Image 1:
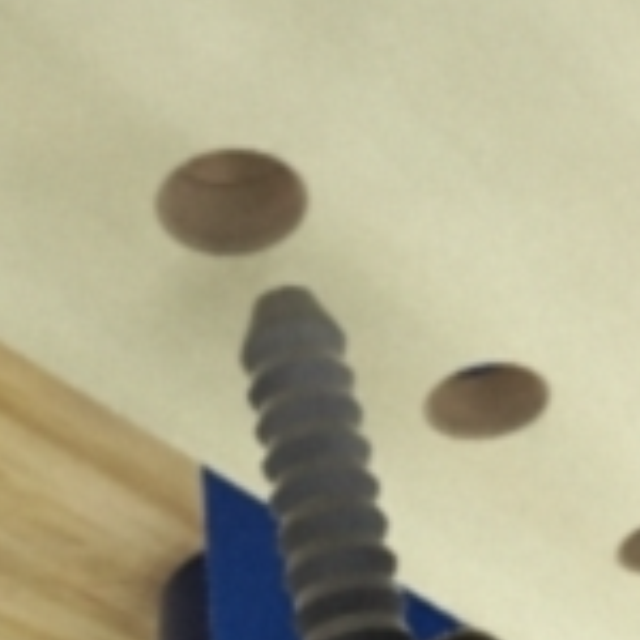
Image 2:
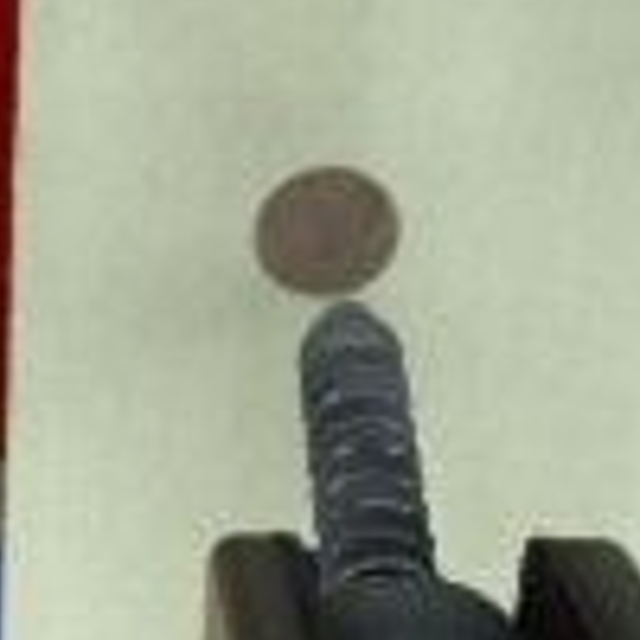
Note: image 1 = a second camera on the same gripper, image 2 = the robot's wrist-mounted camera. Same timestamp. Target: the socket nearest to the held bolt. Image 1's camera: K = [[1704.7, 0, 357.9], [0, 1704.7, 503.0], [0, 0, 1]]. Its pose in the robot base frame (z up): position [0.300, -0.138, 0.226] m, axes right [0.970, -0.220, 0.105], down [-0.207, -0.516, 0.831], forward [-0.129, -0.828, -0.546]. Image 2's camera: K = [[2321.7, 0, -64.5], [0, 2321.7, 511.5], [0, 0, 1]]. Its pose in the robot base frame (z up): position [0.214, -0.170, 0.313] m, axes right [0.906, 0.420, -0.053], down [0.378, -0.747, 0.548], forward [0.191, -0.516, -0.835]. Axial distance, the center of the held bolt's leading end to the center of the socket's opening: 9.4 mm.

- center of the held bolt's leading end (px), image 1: [284, 304]
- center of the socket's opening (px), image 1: [232, 204]
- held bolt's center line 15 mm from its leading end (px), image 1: [316, 458]
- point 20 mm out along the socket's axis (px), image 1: [248, 388]
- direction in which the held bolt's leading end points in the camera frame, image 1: [-0.19, -0.88, 0.44]
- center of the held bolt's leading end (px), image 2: [345, 326]
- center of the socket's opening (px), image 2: [326, 233]
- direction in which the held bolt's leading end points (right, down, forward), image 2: [0.05, -0.67, 0.74]
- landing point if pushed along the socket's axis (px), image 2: [336, 276]
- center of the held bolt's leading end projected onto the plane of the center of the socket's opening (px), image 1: [275, 222]
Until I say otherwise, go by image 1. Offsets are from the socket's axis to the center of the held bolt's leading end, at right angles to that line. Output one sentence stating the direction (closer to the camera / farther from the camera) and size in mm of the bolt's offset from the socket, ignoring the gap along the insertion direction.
The bolt is 2.7 mm farther from the camera.
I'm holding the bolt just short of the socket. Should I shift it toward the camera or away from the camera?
I should shift it toward the camera.
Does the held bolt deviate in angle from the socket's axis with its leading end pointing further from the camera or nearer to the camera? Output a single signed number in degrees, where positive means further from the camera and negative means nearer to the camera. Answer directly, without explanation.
-7
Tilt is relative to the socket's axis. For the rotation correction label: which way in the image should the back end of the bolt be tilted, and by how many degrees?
Left, 5°
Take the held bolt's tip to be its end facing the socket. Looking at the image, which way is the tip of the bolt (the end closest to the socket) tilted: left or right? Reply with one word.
left
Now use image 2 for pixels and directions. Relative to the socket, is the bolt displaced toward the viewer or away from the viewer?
Away from the viewer
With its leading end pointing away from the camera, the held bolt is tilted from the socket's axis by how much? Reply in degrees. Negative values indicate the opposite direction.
-8
